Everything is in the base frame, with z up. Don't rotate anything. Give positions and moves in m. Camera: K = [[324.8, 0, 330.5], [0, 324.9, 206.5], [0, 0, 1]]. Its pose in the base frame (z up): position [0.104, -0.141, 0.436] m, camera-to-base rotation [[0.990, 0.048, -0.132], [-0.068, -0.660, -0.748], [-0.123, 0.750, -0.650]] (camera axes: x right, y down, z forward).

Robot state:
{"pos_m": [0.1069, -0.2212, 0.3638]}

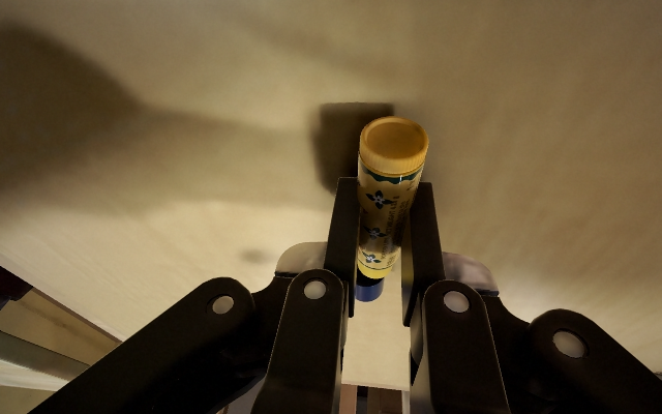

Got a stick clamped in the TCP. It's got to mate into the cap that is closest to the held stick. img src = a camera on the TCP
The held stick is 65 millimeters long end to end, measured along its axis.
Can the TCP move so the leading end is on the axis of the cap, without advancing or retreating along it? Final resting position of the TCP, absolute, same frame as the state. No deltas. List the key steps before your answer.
Now at [0.1069, -0.2212, 0.3638]
Move by [-0.0035, 0.0000, -0.0002]
x: 0.1069 - 0.0035 = 0.1034
y: -0.2212 + 0.0000 = -0.2212
z: 0.3638 - 0.0002 = 0.3636
Answer: [0.1034, -0.2212, 0.3636]
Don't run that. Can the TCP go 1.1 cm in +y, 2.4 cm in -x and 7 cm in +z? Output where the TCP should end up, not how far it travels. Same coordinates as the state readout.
[0.0829, -0.2102, 0.4338]
